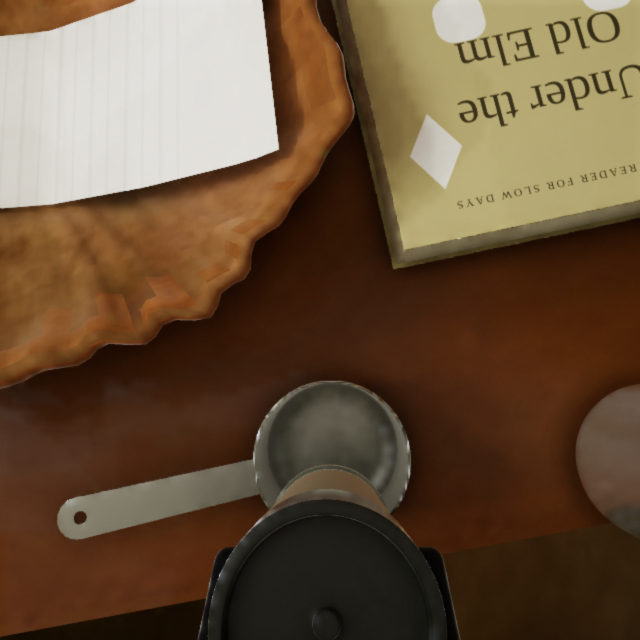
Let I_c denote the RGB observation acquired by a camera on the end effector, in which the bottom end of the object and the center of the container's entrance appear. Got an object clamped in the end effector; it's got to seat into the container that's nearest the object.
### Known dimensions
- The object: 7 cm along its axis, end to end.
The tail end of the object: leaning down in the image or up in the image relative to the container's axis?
up

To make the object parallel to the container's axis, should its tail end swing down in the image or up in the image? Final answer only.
down

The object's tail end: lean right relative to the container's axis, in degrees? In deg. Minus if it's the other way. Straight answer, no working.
0

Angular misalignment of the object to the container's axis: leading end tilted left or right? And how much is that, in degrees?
0°

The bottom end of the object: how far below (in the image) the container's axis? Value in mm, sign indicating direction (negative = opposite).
12.9

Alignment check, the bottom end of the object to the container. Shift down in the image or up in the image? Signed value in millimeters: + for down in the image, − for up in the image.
-12.9
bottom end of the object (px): (330, 525)
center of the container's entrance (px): (331, 459)
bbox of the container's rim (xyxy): [255, 382, 408, 540]
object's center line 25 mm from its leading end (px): (329, 546)
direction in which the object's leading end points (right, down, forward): [0.03, 0.25, 0.97]
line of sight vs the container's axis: 11°
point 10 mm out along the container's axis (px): (331, 466)

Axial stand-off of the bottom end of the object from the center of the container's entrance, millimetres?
Can't tell exactly from nearly end-on: about 18 to 35 mm. A look from the side would settle it.
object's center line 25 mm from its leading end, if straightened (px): (328, 563)
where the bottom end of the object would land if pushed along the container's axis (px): (331, 498)
